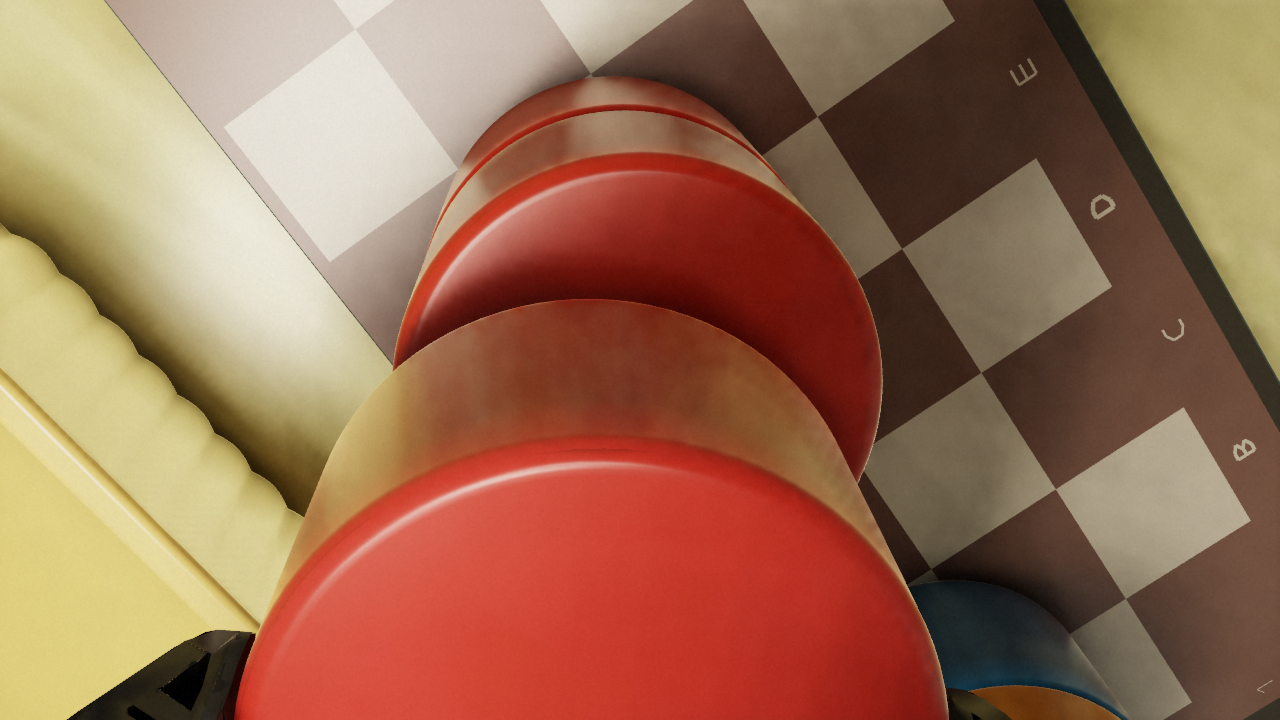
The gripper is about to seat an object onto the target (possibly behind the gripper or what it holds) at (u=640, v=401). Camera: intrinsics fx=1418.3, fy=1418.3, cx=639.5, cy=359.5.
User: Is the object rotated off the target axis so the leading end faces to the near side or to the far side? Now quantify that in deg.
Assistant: 1 deg to the near side
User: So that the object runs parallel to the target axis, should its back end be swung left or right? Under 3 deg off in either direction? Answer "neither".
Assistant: neither
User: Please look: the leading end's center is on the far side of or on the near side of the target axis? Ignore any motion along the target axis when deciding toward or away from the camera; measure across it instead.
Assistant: far side
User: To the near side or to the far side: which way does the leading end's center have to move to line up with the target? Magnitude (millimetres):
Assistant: 9 mm to the near side
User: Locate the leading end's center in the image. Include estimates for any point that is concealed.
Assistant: [587, 554]
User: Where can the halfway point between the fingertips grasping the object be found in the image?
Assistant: [594, 642]
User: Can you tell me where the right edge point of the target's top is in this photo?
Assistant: [886, 372]
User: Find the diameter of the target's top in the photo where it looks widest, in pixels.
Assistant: 493
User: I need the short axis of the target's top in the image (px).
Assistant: 459
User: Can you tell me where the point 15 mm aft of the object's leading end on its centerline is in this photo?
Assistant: [590, 631]
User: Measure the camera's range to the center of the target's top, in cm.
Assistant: 15.5 cm
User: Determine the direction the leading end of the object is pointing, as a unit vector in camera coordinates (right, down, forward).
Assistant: [-0.05, -0.33, 0.94]
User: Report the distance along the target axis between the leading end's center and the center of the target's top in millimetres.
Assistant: 18 mm
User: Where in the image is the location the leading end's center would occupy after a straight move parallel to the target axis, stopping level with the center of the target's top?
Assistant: [583, 485]
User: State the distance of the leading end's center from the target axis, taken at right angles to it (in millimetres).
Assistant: 12
